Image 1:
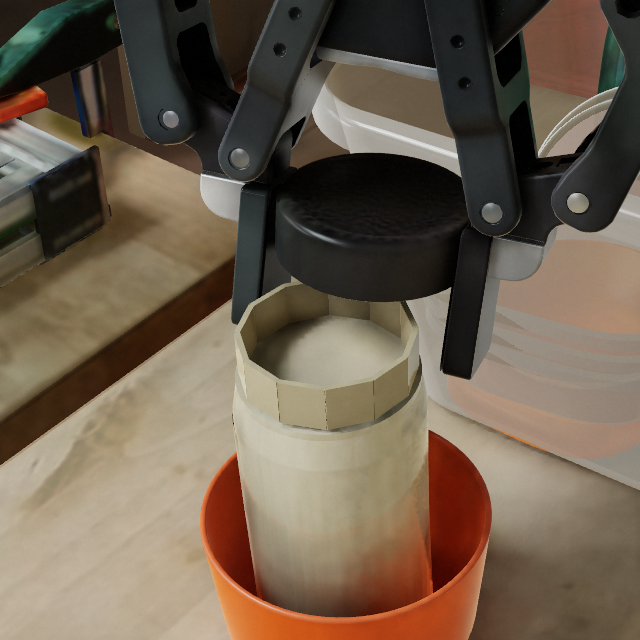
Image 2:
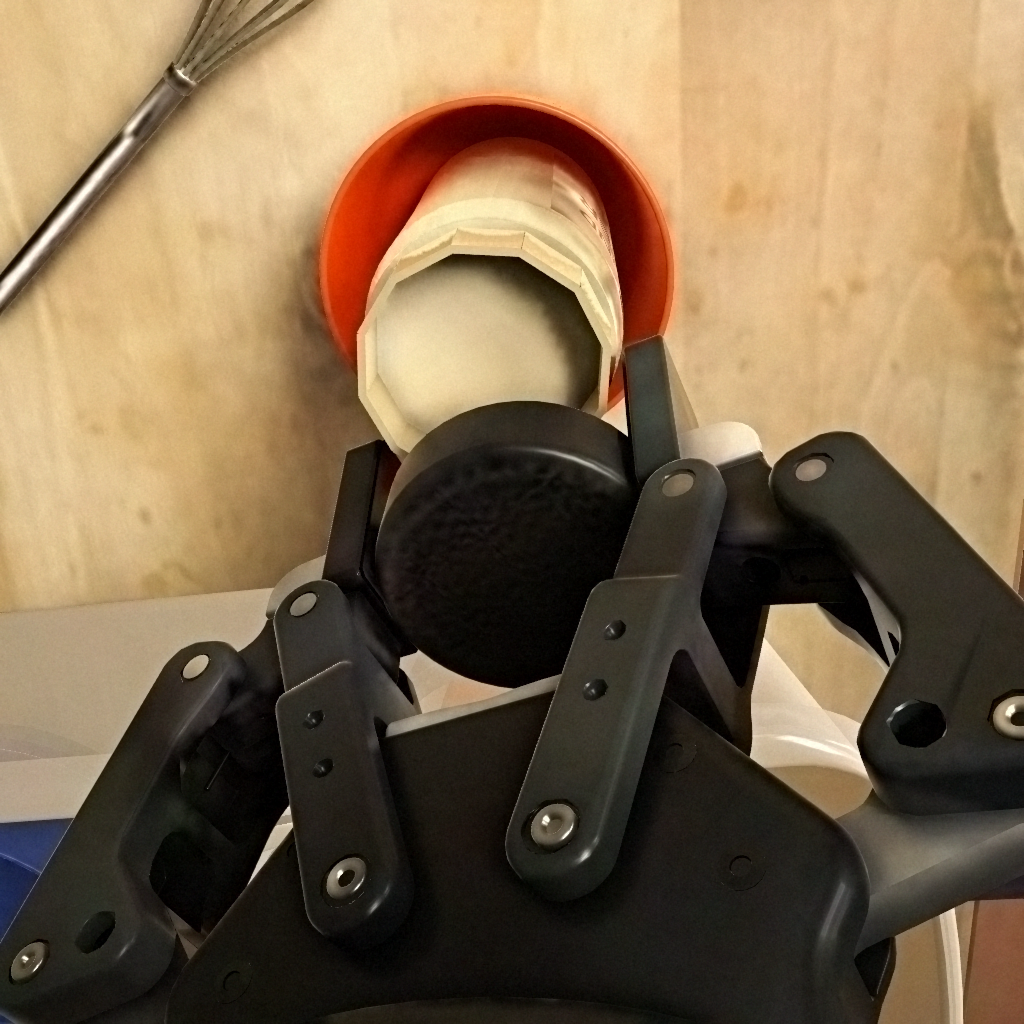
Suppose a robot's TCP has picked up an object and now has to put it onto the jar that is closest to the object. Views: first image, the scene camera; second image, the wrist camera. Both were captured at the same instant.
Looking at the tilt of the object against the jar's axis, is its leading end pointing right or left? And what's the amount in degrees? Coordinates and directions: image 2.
1° left

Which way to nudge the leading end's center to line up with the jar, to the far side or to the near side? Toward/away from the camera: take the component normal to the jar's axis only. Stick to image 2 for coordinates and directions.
near side

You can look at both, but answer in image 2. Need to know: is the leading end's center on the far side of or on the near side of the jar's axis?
far side

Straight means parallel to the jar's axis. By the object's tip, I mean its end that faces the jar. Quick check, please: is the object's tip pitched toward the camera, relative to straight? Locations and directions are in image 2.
Yes

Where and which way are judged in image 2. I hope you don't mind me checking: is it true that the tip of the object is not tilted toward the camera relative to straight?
No

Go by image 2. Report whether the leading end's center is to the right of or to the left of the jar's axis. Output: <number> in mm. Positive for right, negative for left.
11

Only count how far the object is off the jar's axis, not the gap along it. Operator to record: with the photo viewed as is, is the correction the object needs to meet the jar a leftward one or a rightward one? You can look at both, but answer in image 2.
Leftward

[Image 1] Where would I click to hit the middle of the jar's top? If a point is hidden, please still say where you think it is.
(326, 329)

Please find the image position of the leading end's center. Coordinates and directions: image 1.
(374, 251)

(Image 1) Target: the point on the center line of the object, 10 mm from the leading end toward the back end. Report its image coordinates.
(377, 215)

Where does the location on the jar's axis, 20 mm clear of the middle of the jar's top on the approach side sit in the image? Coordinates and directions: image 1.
(322, 259)

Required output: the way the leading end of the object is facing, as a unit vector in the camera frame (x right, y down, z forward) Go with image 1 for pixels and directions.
[-0.04, 0.85, 0.53]

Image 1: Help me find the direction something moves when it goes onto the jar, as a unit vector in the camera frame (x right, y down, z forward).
[0.05, 0.79, 0.61]

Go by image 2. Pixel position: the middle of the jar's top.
(483, 372)

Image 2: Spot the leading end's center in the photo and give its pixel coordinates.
(528, 525)

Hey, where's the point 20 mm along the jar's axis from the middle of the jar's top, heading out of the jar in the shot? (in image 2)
(472, 417)

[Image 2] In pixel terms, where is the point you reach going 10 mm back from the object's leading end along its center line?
(525, 560)

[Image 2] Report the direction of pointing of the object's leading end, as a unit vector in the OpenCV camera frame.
[0.06, -0.56, 0.83]

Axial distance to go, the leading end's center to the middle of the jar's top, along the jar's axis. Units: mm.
5 mm

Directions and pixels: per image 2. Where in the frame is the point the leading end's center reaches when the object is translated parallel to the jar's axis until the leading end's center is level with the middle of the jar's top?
(529, 512)

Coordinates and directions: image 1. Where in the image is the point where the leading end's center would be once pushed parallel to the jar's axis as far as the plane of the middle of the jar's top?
(375, 268)

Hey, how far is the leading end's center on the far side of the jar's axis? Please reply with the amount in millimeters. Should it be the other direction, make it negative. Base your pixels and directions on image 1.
24

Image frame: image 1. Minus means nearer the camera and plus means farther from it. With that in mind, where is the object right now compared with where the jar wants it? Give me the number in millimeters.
+24 mm
